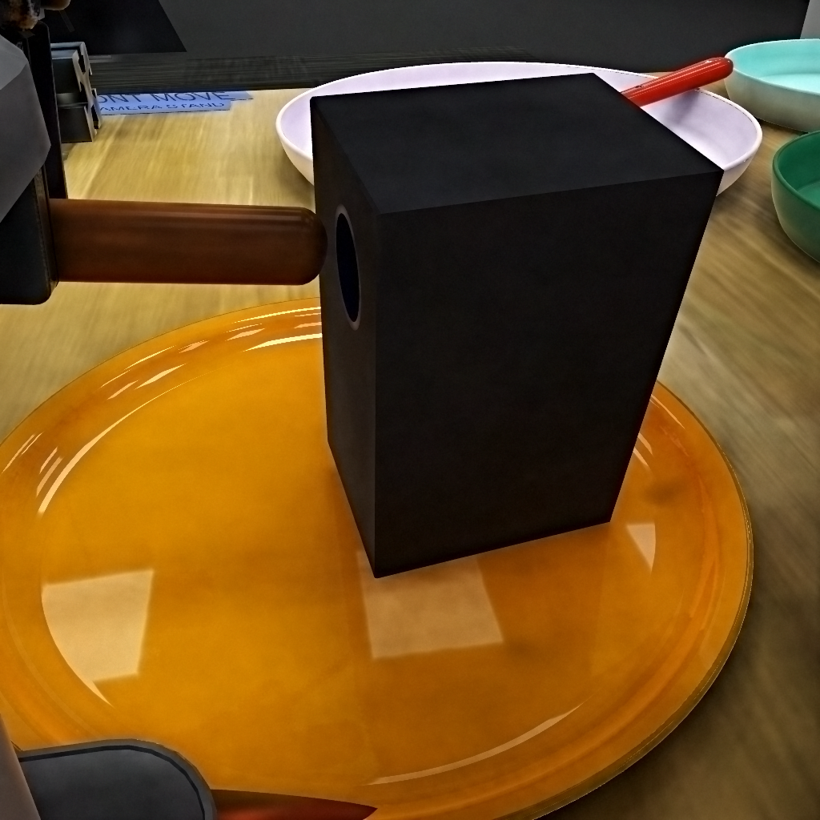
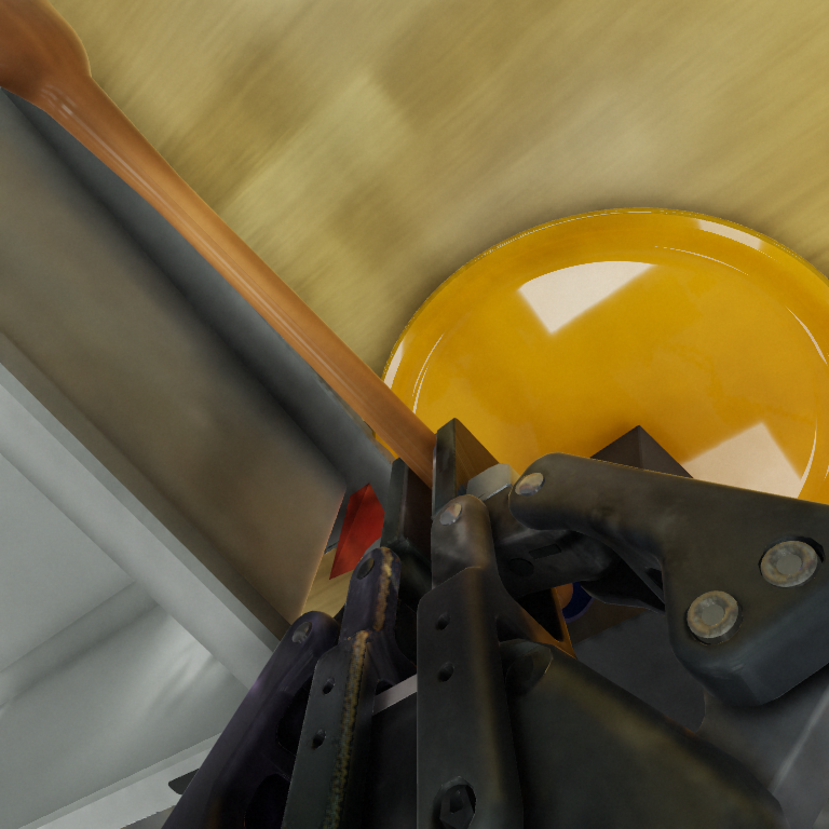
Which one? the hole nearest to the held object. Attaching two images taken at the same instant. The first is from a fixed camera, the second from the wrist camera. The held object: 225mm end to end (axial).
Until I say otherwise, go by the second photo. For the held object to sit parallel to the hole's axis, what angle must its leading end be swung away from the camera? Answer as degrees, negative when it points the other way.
-10

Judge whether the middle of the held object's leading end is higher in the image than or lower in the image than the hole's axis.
lower

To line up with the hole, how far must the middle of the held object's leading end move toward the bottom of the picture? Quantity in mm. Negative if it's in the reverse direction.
-3.5

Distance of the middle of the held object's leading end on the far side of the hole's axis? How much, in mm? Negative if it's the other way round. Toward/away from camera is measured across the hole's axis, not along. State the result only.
-3.8

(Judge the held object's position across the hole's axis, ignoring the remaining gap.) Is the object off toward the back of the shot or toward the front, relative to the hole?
Toward the front

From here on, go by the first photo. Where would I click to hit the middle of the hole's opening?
(347, 268)

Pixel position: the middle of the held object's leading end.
(327, 247)

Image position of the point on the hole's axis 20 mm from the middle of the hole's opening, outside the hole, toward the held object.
(232, 285)

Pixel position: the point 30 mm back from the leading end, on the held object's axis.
(141, 240)

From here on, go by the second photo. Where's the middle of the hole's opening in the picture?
(575, 591)

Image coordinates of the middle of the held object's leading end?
(564, 597)

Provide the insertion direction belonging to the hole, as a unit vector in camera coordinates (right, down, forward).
[0.73, 0.66, 0.18]

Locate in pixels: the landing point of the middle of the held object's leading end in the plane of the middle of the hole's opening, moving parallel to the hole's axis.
(572, 604)

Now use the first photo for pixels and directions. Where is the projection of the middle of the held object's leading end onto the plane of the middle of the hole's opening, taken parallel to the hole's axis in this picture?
(347, 244)

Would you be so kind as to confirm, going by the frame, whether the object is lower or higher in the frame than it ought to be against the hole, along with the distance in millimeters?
Higher, 4.0 mm
